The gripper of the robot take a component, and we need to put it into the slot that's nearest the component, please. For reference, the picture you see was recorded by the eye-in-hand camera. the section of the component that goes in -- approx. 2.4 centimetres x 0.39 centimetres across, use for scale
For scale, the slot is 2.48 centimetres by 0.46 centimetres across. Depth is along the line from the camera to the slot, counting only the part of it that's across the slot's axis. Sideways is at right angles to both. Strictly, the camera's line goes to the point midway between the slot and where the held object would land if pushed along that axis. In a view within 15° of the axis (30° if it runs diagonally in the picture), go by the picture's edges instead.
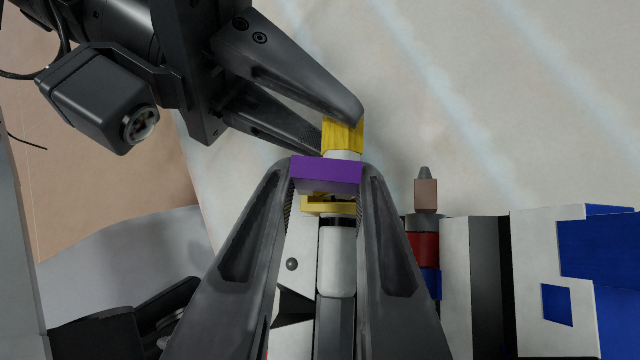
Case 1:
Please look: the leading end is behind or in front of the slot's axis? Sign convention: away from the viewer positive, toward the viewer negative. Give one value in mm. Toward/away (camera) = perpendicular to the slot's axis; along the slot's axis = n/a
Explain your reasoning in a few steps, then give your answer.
Leading end at (324, 194), slot at (332, 196)
Gap along the axis ≈ 6.0 mm
Pushed straight in, it lands at (328, 196)
Its miss has a component of 3.8 px away from the viewer
Scale that way ≈ 2.01 px/mm
Offset = 3.8 / 2.01 = 1.9 mm
So: 1.9
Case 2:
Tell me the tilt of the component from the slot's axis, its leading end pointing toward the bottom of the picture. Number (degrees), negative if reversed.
10
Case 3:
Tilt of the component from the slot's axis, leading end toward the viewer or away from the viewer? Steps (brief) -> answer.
Leading end at (324, 194)
30 mm back along its center line: (325, 178)
If it were straight, that would be at (300, 182)
The difference has a component of 18.3 px toward the viewer
At about 2.51 px/mm, that's 18.3 / 2.51 = 7.3 mm
Its back end leans asin(7.3 / 30) = 14° that way, so its leading end points away from the viewer
So: Away
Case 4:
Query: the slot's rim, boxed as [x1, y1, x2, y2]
[307, 190, 358, 204]
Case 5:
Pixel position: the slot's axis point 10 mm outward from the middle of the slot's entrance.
(326, 193)
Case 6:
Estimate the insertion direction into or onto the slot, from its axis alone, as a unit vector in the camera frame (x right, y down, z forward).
[0.30, 0.20, 0.93]
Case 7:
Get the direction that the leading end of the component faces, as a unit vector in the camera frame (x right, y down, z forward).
[0.00, 0.24, 0.97]
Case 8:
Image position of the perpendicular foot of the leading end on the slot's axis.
(328, 195)
